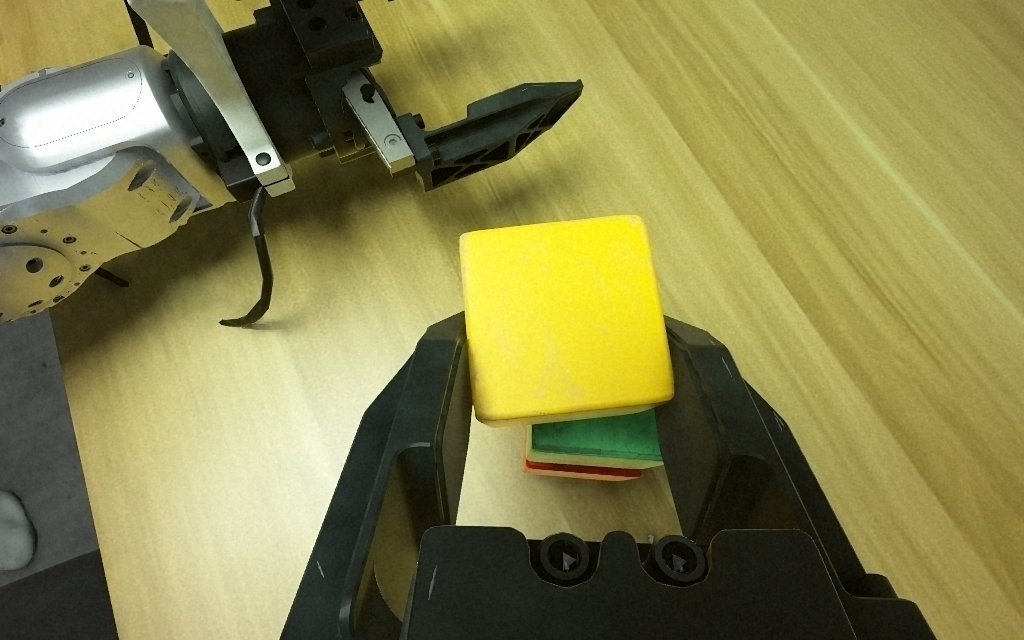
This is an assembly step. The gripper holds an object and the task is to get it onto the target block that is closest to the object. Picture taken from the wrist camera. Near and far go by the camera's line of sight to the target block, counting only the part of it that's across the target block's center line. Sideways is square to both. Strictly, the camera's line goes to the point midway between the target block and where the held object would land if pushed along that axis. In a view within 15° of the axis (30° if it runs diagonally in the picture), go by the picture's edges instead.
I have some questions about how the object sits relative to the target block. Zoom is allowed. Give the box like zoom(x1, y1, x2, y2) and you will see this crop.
zoom(340, 110, 830, 600)
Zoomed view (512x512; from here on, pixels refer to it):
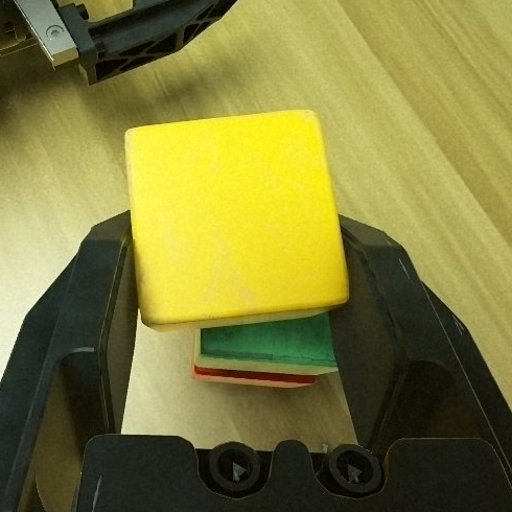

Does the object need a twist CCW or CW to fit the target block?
It needs a 9.8° twist CW.

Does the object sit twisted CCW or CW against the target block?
It sits twisted 9.8° CCW.

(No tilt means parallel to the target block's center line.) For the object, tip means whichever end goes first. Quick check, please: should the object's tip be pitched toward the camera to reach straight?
Yes

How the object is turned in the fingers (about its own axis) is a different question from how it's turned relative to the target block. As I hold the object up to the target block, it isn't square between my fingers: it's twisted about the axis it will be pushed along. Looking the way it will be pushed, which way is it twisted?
Counterclockwise

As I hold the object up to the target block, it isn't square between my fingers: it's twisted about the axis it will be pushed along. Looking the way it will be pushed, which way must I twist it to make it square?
Clockwise

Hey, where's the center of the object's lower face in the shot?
(224, 248)

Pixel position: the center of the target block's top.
(278, 284)

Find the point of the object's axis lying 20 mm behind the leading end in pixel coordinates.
(228, 232)

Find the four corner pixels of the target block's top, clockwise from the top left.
(207, 208), (352, 218), (358, 368), (198, 356)

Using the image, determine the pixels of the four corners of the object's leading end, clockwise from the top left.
(142, 185), (288, 169), (311, 317), (156, 333)

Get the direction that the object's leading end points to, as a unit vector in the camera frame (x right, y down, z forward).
[0.04, 0.24, 0.97]

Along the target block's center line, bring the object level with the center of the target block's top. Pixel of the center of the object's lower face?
(223, 251)

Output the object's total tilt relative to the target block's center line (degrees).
5.9

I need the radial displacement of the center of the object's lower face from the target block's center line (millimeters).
17
